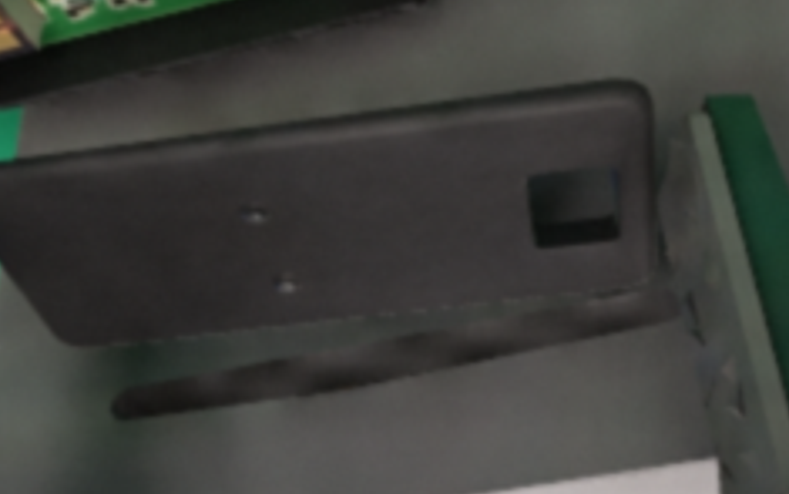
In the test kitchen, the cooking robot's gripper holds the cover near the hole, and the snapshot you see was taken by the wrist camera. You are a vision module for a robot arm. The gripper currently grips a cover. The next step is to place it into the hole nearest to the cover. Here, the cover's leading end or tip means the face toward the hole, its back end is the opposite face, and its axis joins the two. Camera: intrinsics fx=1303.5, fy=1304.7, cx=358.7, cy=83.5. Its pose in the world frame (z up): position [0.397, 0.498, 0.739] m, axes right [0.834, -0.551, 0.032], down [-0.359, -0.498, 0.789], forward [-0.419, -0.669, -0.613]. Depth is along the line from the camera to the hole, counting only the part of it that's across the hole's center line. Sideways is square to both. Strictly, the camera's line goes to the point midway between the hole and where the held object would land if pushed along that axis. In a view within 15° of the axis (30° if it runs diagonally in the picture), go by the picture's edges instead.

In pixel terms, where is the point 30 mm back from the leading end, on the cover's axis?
[292, 163]
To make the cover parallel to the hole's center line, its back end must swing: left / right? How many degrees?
Left, 8°
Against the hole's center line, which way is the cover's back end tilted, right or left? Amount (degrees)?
Right, 8°
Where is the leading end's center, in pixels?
[351, 316]
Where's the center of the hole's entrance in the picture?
[382, 361]
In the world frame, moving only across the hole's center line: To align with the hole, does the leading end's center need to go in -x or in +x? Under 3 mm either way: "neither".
neither
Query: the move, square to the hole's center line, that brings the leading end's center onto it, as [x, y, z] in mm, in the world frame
[1.3, -0.3, 2.8]
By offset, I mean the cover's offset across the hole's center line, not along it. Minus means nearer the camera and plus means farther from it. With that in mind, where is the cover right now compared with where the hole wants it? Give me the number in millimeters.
+3.1 mm
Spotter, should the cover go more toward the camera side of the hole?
Yes
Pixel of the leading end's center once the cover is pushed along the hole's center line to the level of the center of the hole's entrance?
[370, 341]
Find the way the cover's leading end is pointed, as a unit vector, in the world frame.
[-0.39, -0.92, 0.03]
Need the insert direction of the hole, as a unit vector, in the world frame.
[-0.25, -0.97, 0.00]
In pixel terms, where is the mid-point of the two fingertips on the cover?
[305, 162]
